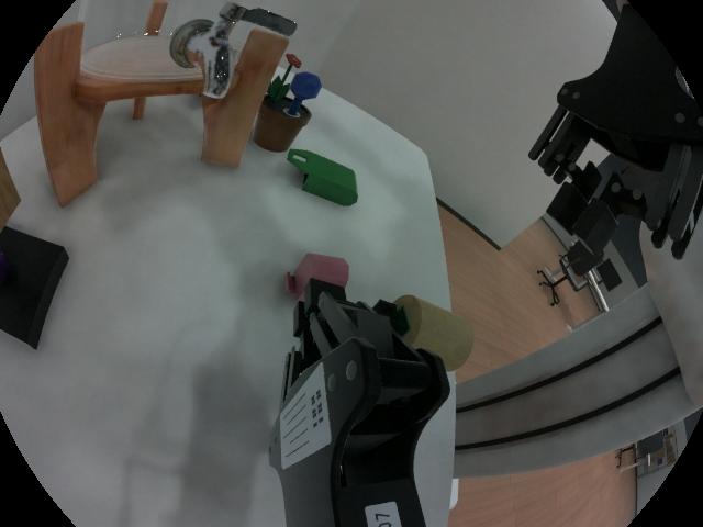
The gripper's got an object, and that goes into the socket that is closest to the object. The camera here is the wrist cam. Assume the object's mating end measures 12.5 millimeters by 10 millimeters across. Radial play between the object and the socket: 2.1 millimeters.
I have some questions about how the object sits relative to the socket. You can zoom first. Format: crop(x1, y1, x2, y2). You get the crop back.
crop(320, 250, 430, 360)
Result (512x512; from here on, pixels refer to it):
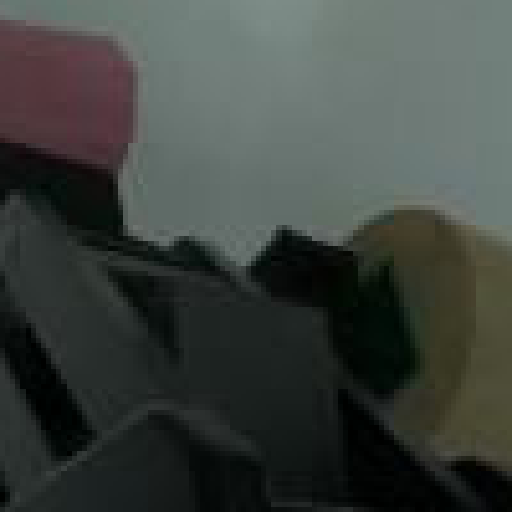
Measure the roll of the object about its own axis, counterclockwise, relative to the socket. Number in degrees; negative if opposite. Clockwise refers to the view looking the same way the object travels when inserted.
-7
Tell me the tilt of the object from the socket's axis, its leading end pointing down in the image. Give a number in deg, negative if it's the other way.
-2
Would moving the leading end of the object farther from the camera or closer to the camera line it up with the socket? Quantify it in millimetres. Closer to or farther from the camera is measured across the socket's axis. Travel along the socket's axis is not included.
closer, 4.6 mm
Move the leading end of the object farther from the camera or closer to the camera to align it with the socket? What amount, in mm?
closer, 4.6 mm
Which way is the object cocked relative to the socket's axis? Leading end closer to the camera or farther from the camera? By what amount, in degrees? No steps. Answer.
closer, 3°
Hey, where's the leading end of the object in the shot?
[340, 315]
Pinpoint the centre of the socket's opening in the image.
[365, 351]
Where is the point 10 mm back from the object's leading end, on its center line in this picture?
[270, 292]
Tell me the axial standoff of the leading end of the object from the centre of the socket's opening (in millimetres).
2.2 mm
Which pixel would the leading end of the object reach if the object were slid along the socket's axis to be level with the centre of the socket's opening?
[355, 320]
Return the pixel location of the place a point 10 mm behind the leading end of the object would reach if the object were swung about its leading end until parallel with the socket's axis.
[273, 289]
